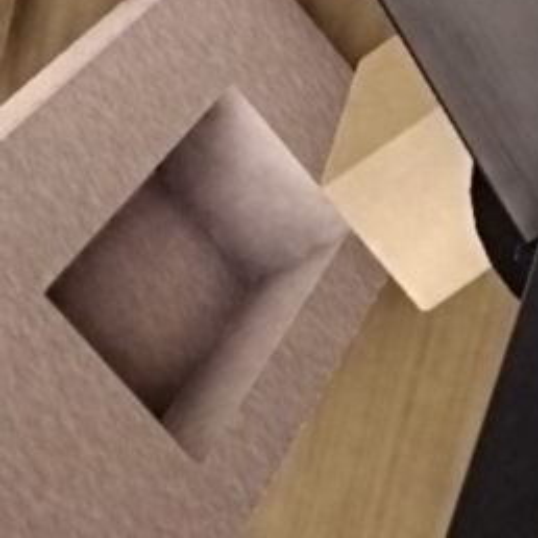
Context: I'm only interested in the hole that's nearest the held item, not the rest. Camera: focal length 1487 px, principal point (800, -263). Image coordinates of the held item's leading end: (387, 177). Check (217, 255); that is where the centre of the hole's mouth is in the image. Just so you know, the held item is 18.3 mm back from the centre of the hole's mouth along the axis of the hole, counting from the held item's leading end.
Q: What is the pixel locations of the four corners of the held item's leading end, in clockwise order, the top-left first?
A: (358, 59), (444, 165), (423, 318), (316, 192)
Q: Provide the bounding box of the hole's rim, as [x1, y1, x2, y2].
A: [42, 82, 352, 468]
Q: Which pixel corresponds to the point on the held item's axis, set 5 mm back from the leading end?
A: (432, 146)
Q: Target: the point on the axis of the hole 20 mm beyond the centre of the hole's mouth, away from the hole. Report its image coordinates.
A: (376, 158)
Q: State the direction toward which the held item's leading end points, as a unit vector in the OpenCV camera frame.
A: [-0.82, 0.57, -0.04]
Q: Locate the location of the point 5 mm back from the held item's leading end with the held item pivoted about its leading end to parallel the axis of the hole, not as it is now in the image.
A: (428, 153)
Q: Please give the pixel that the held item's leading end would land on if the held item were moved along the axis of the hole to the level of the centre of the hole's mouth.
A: (244, 264)
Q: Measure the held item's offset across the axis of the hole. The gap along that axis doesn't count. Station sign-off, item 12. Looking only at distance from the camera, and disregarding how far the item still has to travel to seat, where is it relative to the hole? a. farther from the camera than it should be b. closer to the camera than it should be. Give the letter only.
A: a
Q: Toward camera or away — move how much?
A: 2.6 mm toward the camera.
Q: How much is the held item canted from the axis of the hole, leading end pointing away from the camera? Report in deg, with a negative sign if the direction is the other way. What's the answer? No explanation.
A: -16
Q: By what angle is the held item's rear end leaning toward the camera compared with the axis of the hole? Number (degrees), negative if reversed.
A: -16
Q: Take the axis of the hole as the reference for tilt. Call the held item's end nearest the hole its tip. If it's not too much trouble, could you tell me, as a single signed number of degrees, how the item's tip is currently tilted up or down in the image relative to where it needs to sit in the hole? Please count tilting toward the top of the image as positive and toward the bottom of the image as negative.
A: -4°
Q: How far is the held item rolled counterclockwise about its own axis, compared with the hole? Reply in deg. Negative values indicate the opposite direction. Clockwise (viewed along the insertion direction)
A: 3
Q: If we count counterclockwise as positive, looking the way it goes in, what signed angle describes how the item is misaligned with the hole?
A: 3°
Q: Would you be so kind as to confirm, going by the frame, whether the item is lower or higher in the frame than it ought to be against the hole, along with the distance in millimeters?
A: Lower, 2.0 mm
